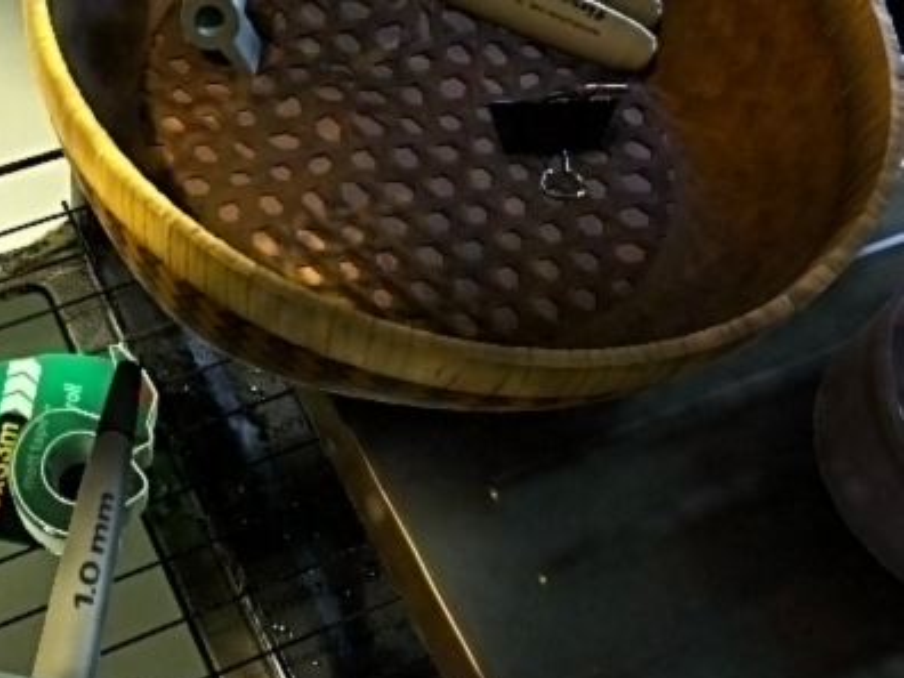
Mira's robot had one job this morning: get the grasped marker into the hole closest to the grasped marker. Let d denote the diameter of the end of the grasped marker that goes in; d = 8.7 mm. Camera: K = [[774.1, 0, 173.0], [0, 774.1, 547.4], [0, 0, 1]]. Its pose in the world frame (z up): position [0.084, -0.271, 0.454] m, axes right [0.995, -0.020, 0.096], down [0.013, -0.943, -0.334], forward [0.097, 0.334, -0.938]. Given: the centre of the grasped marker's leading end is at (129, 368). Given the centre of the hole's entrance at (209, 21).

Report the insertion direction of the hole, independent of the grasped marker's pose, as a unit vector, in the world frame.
[0.20, 0.98, 0.00]
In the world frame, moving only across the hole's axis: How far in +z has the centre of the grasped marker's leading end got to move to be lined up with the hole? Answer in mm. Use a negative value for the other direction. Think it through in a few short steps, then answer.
Move right ≈ -0.5 mm, along [0.98, -0.20, -0.09]
Move away from the camera ≈ -0.3 mm, along [-0.08, 0.02, -1.00]
z: -0.5 × -0.09 + -0.3 × -1.0 = 0.3 mm
Answer: 0.3
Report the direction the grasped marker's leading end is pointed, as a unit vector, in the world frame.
[0.16, 0.97, -0.18]
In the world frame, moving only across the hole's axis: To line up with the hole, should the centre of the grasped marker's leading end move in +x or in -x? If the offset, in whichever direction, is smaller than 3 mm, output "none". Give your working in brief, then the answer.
Move right ≈ -0.5 mm, along [0.98, -0.20, -0.09]
Move away from the camera ≈ -0.3 mm, along [-0.08, 0.02, -1.00]
x: -0.5 × 0.98 + -0.3 × -0.08 = -0.5 mm
Answer: none
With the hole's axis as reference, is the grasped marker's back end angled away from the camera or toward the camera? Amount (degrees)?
toward, 10°
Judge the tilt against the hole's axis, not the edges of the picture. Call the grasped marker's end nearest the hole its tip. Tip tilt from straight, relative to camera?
10° away from the camera.
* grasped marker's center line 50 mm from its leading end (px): (96, 528)
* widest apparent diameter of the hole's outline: 32 px
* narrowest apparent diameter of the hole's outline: 30 px
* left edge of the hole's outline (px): (194, 16)
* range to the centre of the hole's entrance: 30.1 cm
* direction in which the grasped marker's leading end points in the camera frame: [0.12, -0.85, 0.50]
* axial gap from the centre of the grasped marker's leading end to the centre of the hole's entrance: 132.2 mm
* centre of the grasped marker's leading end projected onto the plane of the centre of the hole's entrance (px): (211, 22)
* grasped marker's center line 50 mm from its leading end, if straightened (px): (88, 543)
